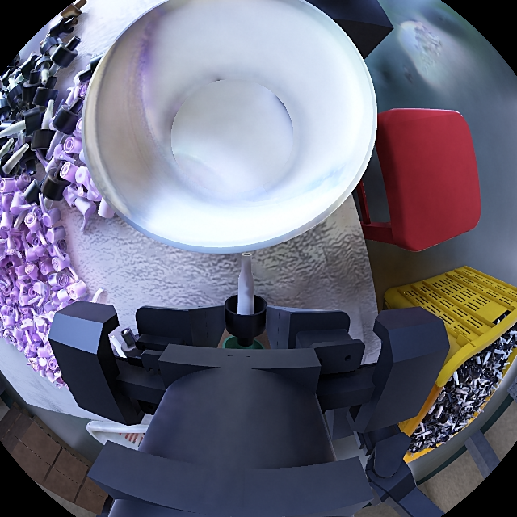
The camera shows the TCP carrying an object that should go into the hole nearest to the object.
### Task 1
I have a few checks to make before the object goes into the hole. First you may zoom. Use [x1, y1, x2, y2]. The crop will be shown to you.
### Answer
[150, 190, 340, 380]
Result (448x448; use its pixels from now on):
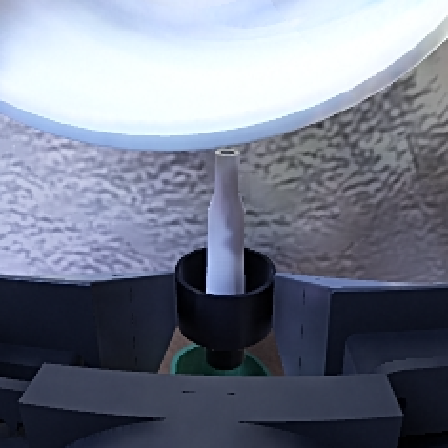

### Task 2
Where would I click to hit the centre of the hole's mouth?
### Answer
(222, 375)

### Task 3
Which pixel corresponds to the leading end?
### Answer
(224, 357)

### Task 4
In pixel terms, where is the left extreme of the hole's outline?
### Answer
(176, 361)

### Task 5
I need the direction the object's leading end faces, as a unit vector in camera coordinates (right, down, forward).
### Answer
[-0.04, 0.94, 0.33]

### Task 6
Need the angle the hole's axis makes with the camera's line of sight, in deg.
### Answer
49 degrees

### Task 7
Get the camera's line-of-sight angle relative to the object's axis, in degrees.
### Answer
49 degrees

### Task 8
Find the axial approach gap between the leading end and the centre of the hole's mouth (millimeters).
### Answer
6.7 mm

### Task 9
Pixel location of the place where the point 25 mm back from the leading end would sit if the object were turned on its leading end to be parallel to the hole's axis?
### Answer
(241, 297)

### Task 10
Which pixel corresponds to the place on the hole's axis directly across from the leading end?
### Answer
(226, 361)

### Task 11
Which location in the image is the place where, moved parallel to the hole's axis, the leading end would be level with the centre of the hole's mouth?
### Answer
(220, 371)

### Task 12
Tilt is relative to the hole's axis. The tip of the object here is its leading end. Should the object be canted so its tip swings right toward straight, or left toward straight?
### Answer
Left

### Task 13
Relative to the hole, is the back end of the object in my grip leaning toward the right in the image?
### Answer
No

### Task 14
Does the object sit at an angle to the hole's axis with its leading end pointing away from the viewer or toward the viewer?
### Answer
away

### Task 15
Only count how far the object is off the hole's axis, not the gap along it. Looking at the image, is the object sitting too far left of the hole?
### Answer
Yes
